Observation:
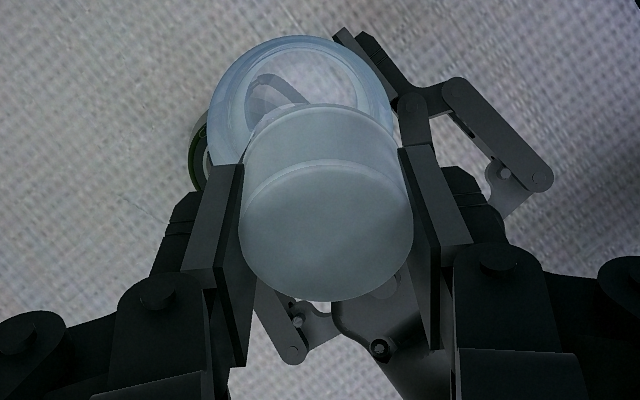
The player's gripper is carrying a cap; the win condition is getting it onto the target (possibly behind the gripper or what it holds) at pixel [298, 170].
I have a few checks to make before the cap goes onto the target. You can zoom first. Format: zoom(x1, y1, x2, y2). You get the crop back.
zoom(170, 50, 480, 360)
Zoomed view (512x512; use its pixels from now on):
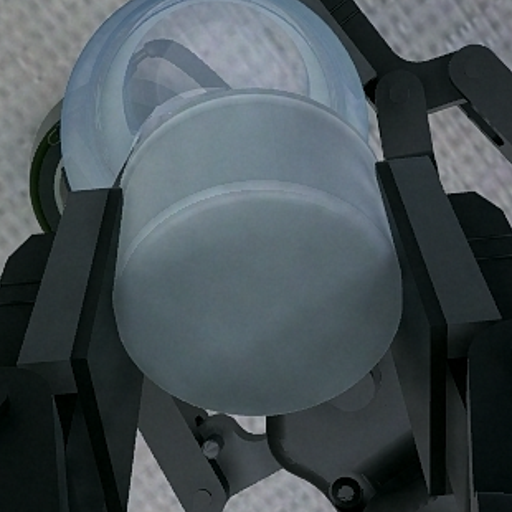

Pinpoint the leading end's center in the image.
(252, 210)

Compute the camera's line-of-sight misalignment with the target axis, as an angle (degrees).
11°

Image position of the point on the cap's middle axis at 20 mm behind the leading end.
(258, 305)

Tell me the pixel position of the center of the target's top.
(212, 198)

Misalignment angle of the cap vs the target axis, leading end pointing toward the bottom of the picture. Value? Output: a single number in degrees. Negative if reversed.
-20

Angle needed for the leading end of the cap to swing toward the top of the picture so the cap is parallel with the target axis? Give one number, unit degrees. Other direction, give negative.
-20

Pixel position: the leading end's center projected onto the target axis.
(212, 209)

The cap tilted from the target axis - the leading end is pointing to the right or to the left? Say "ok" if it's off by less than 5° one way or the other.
ok

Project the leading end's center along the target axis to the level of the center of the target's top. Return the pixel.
(250, 198)

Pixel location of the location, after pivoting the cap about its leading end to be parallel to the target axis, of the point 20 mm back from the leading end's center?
(257, 248)

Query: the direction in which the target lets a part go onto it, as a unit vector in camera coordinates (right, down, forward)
[-0.02, -0.24, 0.97]

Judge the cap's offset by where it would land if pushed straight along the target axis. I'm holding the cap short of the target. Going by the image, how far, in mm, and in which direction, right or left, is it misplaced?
5.1 mm, right

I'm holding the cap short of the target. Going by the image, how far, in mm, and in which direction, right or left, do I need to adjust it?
5.1 mm, left

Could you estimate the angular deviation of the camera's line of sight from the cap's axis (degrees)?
32°

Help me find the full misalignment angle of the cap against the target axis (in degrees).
20°
